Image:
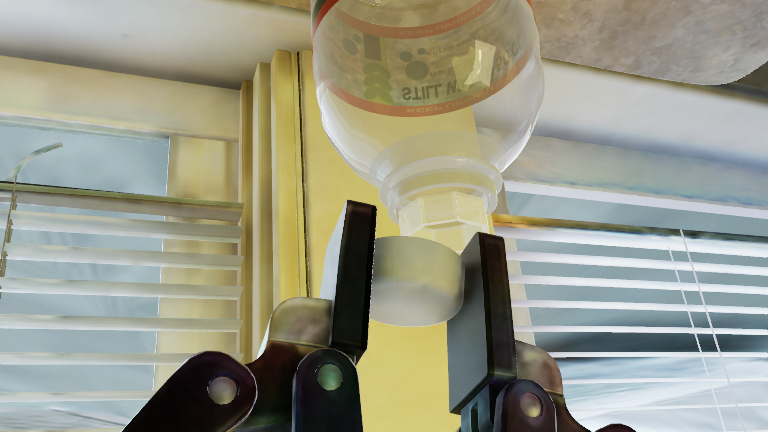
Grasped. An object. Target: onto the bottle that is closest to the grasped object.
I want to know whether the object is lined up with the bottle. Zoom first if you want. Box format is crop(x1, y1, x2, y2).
crop(280, 80, 590, 390)
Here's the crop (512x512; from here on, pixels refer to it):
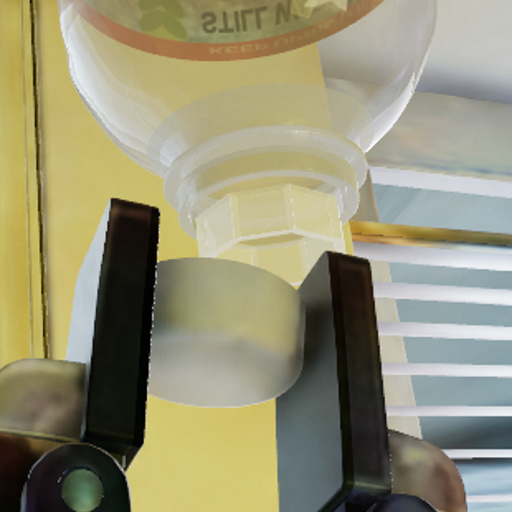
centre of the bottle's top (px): (274, 261)

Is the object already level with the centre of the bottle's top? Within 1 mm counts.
no

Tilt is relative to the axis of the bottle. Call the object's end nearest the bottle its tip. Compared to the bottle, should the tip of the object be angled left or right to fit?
Left.

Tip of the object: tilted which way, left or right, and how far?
8° to the right
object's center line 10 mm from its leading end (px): (204, 367)

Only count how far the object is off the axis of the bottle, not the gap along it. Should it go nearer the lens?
No

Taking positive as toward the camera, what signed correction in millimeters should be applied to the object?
-1.7 mm
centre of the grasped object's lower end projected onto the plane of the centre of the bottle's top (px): (205, 264)

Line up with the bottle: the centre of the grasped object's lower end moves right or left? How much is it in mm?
right, 10.3 mm
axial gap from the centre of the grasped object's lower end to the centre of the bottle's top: 6.6 mm
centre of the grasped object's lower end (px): (209, 305)
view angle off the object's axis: 62°

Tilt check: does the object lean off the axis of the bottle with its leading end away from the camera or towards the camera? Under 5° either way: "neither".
away

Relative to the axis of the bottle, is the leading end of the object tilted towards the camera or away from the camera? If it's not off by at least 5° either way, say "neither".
away
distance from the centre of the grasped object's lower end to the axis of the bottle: 10.4 mm
